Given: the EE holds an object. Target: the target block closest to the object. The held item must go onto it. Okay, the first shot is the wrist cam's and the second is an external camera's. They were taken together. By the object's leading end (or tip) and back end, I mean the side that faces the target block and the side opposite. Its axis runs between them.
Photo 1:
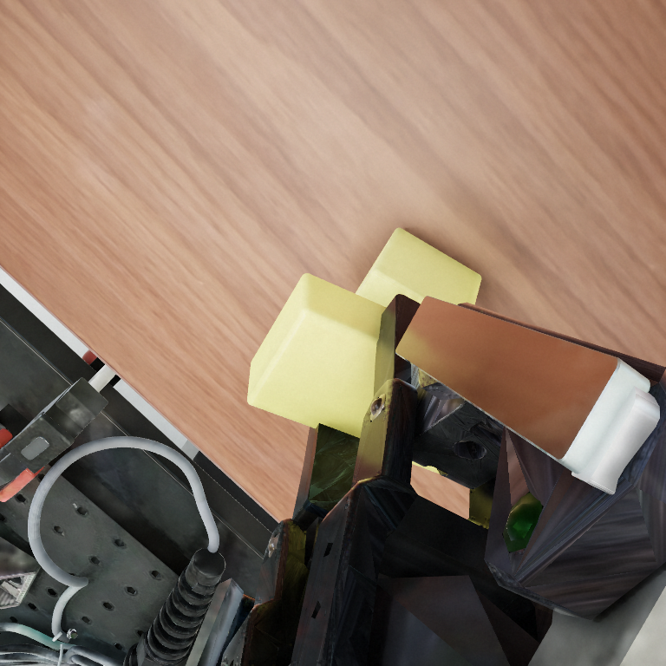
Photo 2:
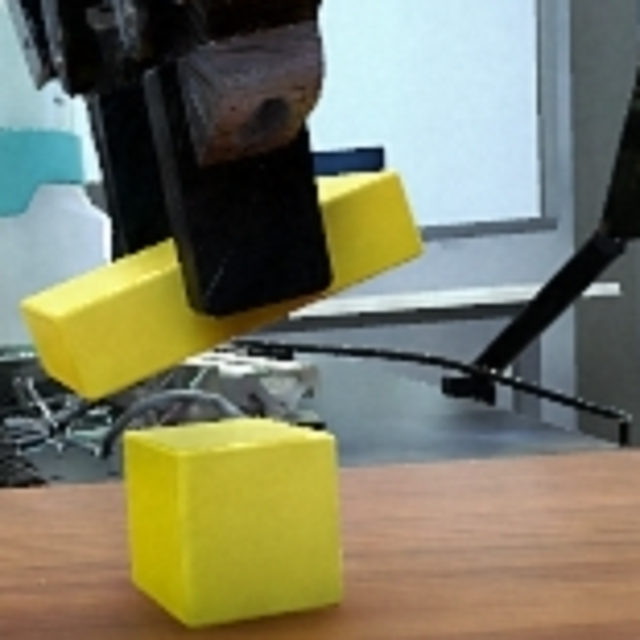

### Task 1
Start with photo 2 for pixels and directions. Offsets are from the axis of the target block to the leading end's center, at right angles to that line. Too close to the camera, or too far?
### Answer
Too close.
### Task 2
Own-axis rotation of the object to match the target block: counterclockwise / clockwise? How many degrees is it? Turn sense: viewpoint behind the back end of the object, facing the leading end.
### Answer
2 degrees counterclockwise
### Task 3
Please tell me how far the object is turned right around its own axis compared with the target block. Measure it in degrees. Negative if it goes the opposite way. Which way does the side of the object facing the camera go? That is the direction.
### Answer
-2
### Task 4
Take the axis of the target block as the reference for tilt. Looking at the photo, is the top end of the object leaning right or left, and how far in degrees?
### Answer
Left, 15°
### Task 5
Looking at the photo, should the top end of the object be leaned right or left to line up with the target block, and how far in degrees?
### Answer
Right, 15°
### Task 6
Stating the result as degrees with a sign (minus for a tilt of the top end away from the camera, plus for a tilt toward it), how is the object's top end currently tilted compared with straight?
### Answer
+12°
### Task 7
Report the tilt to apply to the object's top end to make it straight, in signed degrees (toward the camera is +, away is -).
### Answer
-12°
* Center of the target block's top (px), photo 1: [395, 336]
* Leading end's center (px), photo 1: [388, 364]
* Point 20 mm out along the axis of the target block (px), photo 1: [377, 377]
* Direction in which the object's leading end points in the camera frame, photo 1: [-0.04, -0.58, 0.81]
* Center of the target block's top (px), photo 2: [223, 431]
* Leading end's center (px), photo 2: [226, 319]
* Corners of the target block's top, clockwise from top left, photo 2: [118, 431], [262, 415], [341, 432], [174, 451]
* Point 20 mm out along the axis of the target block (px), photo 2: [216, 319]
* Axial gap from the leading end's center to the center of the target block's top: 20 mm
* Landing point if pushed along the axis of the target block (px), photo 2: [233, 435]
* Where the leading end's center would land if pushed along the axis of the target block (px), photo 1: [405, 323]
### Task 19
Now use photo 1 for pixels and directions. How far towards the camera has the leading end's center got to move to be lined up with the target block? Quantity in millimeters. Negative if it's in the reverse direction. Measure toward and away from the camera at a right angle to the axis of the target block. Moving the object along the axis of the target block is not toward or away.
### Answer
-5
